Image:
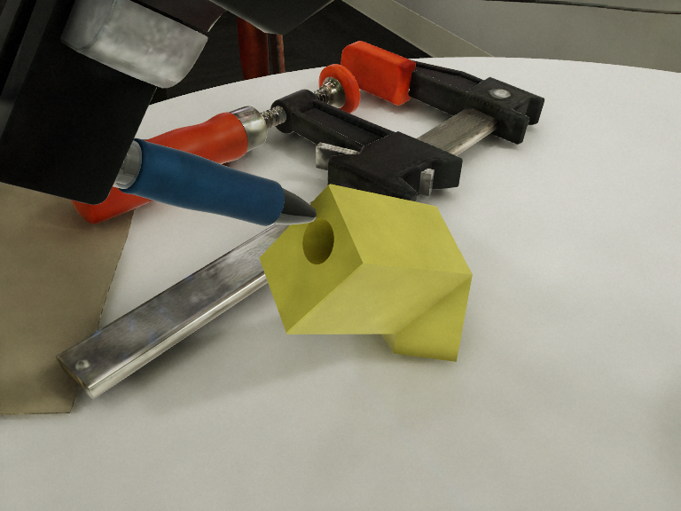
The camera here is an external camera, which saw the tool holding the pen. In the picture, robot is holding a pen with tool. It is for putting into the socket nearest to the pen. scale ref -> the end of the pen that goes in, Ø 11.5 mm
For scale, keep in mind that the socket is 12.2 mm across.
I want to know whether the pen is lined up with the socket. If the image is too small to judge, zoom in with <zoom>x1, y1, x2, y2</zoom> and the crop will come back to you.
<zoom>140, 130, 340, 330</zoom>
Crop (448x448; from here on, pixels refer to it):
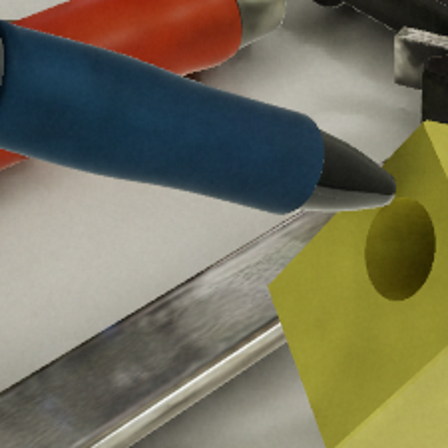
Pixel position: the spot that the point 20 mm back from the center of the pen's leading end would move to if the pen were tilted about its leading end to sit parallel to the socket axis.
(247, 168)
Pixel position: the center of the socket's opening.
(399, 248)
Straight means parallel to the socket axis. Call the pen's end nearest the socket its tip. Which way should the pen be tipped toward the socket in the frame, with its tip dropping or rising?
rising
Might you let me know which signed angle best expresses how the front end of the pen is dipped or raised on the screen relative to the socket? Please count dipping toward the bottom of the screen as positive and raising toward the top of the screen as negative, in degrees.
+4.4°
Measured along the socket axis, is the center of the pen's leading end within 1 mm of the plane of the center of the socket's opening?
Yes
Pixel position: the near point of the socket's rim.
(434, 254)
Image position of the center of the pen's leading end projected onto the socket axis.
(393, 248)
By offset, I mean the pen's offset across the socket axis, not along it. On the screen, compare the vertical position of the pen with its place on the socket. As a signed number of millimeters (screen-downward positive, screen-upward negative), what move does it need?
+6.5 mm
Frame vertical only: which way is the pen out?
Toward the top
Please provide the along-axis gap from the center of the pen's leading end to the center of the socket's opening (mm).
0.9
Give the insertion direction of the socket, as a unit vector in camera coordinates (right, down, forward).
[0.72, 0.08, 0.69]
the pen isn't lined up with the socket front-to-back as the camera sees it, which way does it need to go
forward, toward the camera
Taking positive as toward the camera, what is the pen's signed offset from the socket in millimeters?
-2.9 mm
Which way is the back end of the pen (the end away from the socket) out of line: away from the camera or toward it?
Toward it
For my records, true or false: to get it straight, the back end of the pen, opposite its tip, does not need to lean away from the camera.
False
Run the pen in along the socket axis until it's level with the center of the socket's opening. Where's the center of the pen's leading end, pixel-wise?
(390, 191)
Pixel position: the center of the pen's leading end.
(385, 190)
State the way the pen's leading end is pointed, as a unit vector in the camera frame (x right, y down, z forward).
[0.65, 0.15, 0.74]
